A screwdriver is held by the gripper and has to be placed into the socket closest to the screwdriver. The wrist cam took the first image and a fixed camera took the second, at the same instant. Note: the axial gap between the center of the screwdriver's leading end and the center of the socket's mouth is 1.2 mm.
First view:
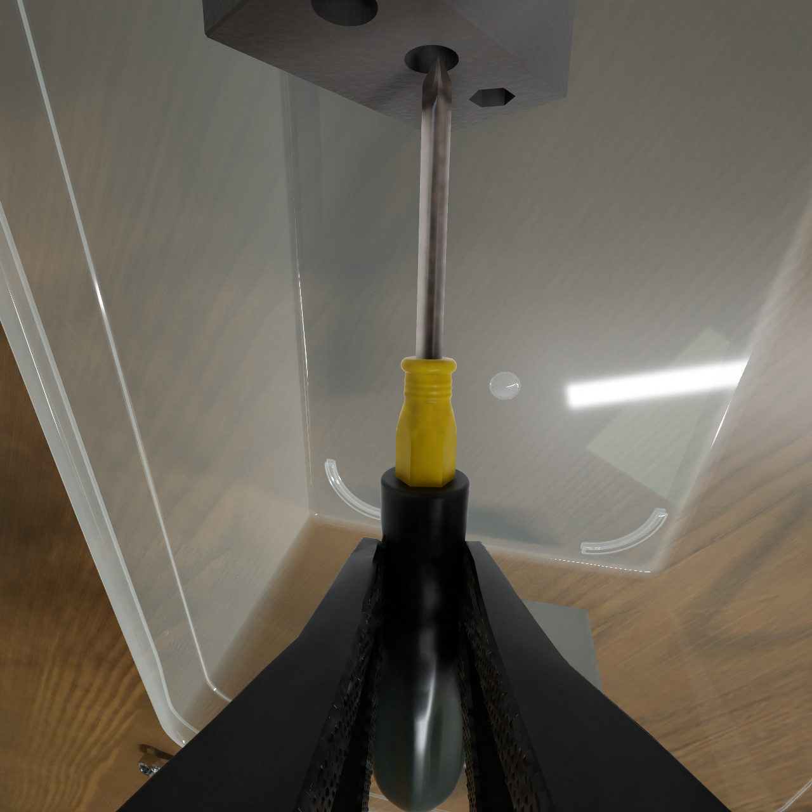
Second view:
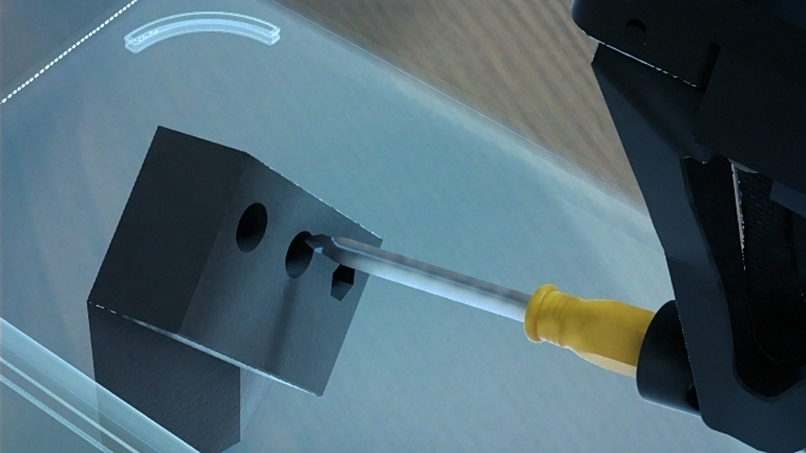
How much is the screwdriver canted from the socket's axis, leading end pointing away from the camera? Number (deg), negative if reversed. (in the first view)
1

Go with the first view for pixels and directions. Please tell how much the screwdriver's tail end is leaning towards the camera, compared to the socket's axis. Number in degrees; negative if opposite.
1

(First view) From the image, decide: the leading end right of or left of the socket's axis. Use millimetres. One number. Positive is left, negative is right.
-1.1

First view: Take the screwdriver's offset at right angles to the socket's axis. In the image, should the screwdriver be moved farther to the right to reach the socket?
No

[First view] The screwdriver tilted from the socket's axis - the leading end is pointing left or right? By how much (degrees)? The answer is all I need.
0 degrees

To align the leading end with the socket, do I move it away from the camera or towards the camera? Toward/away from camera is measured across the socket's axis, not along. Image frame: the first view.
Away

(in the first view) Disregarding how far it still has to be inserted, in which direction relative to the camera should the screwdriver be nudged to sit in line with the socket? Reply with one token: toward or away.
away

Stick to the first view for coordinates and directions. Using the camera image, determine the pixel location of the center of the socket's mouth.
(431, 60)

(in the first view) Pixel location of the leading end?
(438, 58)

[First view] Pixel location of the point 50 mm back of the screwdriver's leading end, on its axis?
(428, 367)

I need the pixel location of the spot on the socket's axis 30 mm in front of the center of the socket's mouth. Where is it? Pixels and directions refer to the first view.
(426, 249)

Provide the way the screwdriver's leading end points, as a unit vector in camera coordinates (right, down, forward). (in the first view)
[0.02, -0.98, -0.21]

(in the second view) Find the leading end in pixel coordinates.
(306, 239)

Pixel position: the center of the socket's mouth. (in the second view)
(299, 254)

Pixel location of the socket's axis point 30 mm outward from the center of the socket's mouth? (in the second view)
(438, 300)

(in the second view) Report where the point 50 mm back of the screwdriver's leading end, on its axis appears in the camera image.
(545, 313)

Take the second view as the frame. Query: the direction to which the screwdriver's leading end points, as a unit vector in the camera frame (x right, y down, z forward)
[-0.84, -0.25, 0.48]

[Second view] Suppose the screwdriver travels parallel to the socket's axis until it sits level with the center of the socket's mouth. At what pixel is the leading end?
(301, 237)

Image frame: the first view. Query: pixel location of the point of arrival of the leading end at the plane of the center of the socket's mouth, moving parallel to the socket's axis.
(438, 49)

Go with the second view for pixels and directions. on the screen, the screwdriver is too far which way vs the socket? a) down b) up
b
